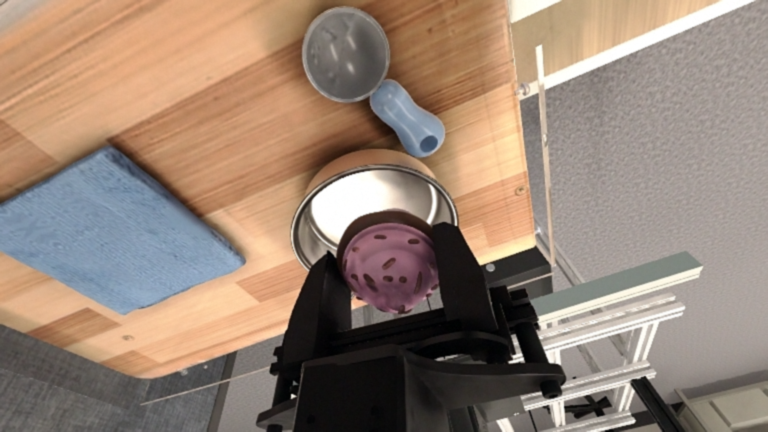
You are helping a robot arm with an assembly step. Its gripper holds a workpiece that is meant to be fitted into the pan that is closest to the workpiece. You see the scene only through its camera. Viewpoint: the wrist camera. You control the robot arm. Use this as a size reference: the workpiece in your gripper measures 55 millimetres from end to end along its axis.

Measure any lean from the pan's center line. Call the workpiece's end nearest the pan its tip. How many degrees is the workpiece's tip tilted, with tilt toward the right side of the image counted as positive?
9°
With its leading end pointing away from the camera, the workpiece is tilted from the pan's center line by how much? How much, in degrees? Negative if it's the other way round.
14
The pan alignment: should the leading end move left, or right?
left
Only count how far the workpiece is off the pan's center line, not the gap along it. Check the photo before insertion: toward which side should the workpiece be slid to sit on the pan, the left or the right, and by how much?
The left, 10 mm
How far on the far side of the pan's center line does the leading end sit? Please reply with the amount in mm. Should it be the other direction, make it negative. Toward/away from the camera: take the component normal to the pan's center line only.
-12
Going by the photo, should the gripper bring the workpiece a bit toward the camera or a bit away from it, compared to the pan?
A bit away from the camera, 12 mm.
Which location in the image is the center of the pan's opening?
[378, 237]
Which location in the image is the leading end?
[394, 232]
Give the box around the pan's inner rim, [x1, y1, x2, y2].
[298, 170, 453, 286]
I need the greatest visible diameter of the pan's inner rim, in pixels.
156 px
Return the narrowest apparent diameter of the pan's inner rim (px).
114 px
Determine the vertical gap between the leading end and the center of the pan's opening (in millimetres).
10 mm
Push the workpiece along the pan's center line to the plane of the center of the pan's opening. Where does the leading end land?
[392, 220]
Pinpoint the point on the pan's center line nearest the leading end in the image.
[380, 250]
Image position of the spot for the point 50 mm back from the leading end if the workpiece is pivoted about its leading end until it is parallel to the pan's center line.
[411, 313]
